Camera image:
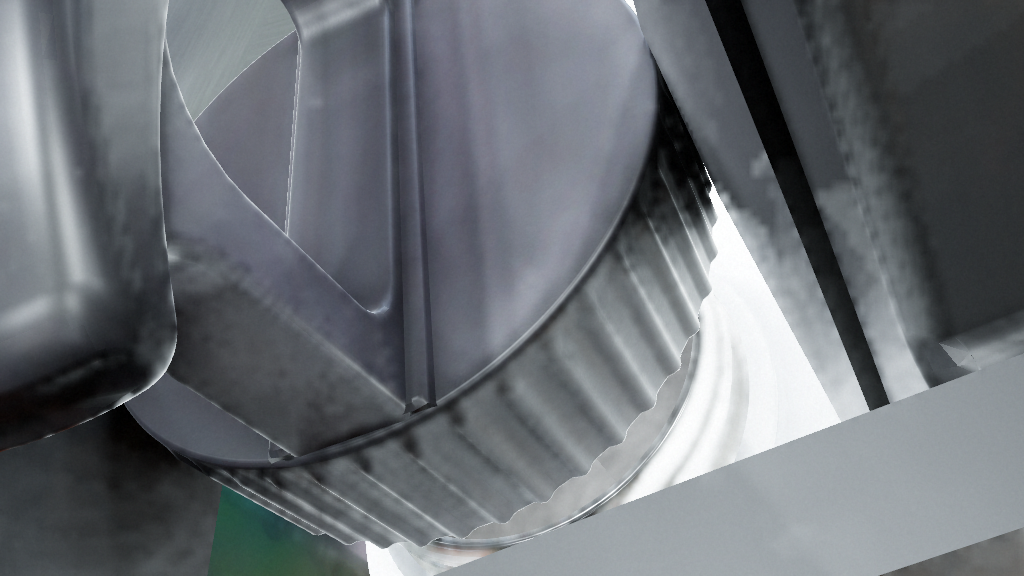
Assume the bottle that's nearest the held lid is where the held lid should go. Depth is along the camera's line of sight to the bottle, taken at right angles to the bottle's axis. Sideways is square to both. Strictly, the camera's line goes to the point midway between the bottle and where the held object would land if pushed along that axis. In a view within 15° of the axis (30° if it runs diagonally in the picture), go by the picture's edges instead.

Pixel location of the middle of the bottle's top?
(509, 358)
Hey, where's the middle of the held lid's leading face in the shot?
(451, 284)
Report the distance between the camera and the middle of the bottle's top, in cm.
13.9 cm
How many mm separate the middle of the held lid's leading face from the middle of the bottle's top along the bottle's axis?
22 mm
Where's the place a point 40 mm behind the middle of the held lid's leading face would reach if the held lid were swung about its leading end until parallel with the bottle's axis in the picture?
(253, 46)
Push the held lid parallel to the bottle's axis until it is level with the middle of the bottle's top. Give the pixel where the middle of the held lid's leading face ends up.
(523, 371)
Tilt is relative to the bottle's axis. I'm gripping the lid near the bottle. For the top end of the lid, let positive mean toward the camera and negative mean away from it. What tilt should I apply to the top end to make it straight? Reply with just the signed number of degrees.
-1.5
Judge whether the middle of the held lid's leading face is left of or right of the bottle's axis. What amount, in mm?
0 mm
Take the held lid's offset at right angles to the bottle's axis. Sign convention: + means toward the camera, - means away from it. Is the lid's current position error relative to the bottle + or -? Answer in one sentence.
The error is +.
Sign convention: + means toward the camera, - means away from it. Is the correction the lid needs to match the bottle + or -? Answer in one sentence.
The correction is -.
